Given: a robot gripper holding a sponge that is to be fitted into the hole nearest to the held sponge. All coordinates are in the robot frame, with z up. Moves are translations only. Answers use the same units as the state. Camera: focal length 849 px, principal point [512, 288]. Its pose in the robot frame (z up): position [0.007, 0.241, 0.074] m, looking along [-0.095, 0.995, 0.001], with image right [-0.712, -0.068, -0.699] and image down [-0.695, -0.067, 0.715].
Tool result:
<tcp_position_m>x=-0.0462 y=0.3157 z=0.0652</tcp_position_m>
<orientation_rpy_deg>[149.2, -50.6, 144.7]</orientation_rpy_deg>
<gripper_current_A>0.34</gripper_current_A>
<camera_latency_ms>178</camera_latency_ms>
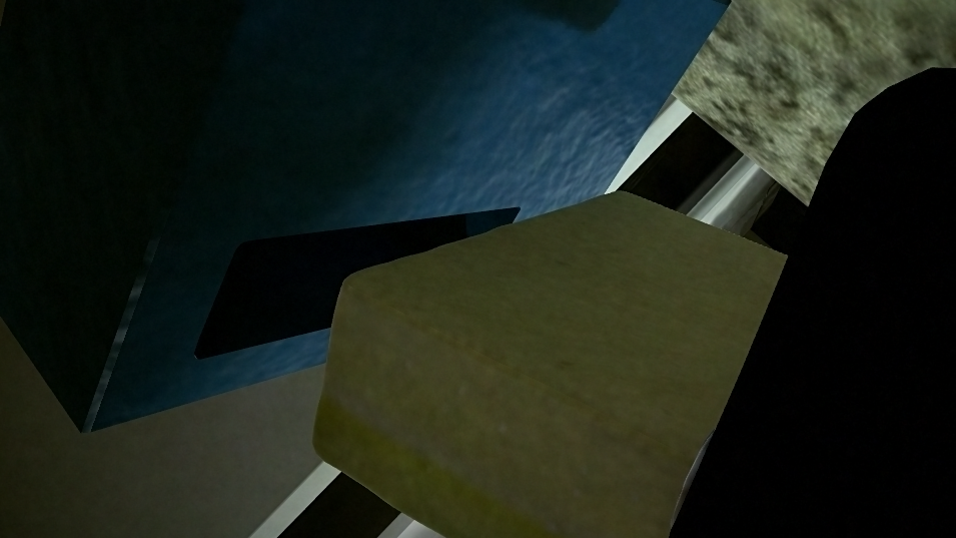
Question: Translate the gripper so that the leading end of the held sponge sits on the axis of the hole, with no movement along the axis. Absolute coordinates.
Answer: x=-0.0584 y=0.3407 z=0.0769
